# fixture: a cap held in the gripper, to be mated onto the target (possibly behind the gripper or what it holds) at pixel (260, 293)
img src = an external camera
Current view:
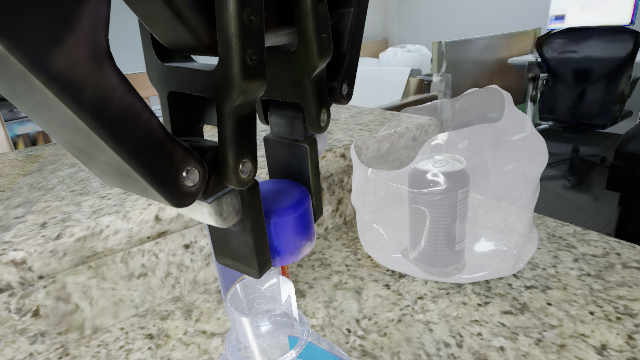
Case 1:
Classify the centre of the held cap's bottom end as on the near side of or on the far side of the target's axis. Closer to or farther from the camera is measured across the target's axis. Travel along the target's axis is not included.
Far side
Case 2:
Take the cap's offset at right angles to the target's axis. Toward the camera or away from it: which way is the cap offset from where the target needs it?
Away
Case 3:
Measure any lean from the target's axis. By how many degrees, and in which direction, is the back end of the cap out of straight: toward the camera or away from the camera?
6°, toward the camera
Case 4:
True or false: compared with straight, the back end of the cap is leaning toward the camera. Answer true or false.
true
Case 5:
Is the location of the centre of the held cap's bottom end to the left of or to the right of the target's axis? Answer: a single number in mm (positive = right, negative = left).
9.7
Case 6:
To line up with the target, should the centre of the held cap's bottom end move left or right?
Left
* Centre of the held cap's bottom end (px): [277, 241]
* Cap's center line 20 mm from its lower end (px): [270, 198]
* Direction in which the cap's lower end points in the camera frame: [0.08, 0.88, 0.47]
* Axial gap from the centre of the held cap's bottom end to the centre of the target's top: 12.3 mm
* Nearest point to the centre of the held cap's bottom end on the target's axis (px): [255, 265]
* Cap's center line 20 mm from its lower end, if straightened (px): [270, 195]
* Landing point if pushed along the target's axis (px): [281, 267]
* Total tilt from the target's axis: 6°
